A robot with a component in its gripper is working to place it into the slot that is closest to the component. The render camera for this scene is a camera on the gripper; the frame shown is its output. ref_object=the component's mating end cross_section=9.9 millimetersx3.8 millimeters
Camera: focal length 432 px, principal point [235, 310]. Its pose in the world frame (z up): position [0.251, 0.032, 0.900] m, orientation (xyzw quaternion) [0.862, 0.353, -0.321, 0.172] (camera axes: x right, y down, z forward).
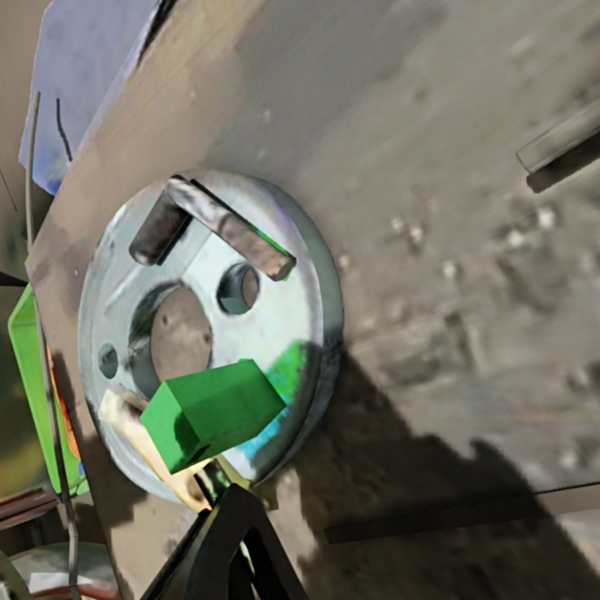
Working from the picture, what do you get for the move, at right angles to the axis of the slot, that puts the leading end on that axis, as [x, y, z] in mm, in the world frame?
[0.0, 0.6, 0.3]
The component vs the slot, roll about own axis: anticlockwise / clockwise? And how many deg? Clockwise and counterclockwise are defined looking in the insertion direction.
clockwise, 28°
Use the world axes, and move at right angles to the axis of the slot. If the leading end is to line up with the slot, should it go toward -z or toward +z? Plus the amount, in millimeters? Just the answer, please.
0 mm
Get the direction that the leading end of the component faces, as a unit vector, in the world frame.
[-1.00, 0.00, 0.00]
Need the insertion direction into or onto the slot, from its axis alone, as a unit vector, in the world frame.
[-1.00, 0.00, 0.00]
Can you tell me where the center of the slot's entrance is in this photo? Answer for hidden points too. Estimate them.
[198, 454]
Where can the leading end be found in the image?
[204, 466]
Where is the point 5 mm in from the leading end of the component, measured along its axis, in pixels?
[212, 479]
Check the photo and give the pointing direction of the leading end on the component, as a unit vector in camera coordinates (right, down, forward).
[-0.55, -0.72, 0.43]
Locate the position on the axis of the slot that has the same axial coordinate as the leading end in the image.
[204, 465]
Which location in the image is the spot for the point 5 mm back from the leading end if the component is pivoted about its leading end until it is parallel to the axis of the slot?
[212, 479]
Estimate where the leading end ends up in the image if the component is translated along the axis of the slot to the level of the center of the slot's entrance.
[198, 455]
